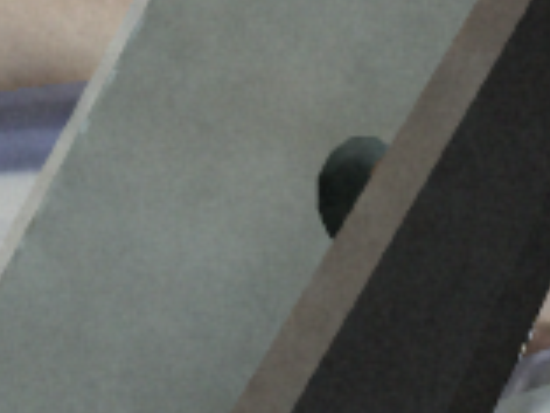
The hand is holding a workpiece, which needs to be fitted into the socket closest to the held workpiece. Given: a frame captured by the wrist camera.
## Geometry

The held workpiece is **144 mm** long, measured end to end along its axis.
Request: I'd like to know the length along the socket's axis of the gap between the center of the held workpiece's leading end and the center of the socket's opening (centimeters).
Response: 1.24
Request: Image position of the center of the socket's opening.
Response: [375, 199]
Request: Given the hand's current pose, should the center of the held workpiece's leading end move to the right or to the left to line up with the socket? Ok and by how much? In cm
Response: 0.28 cm right
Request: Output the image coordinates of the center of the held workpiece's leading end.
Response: [397, 183]
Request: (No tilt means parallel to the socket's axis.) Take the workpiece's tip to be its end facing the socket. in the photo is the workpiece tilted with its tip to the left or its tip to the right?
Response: right
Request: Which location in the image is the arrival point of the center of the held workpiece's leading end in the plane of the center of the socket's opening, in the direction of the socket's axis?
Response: [348, 218]
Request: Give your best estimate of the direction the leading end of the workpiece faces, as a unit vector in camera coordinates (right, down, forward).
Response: [-0.15, 0.02, 0.99]
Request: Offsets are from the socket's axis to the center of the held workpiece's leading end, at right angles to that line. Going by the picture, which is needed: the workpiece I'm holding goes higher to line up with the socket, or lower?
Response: higher
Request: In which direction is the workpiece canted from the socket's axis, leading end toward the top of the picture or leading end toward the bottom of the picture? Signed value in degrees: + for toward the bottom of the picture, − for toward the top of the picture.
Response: -15
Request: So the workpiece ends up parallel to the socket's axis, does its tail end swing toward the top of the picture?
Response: Yes
